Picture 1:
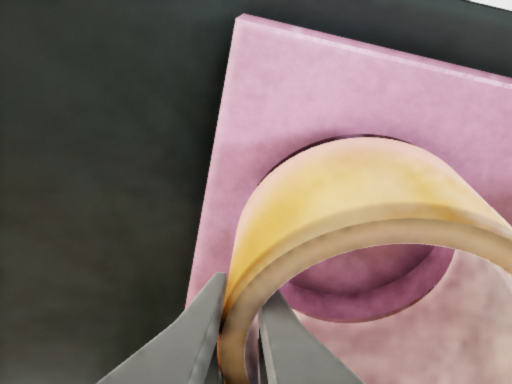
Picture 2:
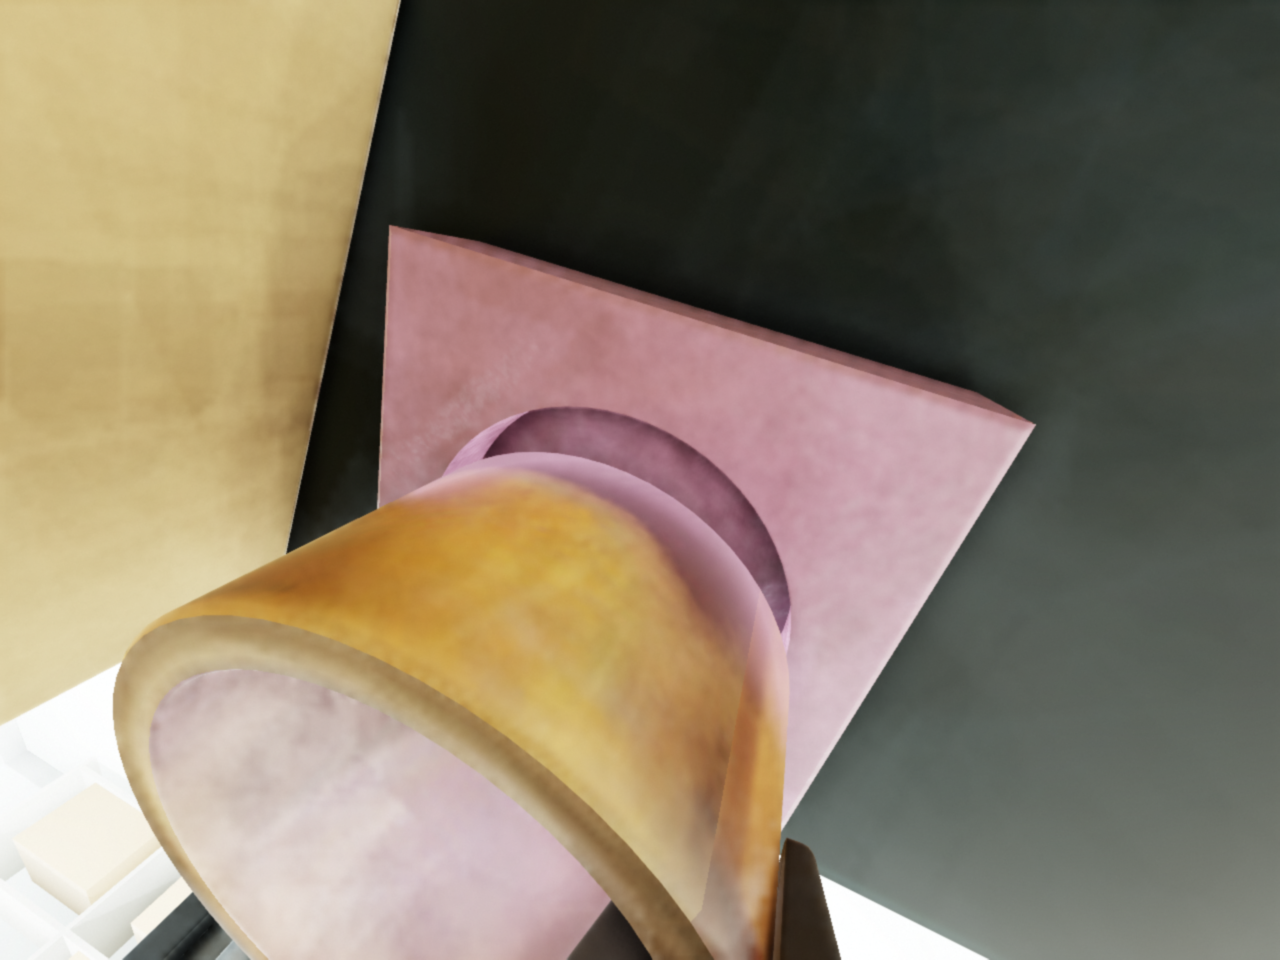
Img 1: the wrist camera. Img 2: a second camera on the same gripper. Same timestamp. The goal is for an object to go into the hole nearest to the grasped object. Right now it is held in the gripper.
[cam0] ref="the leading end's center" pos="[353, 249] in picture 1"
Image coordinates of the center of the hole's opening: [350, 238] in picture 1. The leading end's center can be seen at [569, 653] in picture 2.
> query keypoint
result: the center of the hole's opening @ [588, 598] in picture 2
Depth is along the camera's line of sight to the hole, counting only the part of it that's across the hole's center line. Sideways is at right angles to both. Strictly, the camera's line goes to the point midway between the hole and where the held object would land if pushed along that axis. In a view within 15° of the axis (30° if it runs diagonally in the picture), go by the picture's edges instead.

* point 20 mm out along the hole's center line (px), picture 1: [360, 271]
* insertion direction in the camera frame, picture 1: [0.06, -0.46, 0.89]
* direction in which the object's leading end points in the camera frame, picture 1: [0.05, -0.45, 0.89]
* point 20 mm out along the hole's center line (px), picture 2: [544, 657]
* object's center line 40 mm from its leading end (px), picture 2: [429, 858]
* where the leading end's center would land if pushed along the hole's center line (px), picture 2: [595, 615]
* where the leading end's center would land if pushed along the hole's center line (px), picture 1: [347, 229]
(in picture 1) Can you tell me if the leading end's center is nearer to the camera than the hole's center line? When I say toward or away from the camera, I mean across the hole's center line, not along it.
yes
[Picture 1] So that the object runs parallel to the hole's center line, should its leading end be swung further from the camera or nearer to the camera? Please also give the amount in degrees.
nearer, 1 degree
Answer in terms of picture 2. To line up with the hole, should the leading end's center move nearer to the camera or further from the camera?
nearer
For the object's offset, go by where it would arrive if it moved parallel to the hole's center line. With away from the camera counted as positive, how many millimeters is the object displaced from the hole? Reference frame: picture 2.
3 mm
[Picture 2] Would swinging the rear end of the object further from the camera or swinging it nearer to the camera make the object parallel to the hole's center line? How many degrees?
nearer, 1 degree
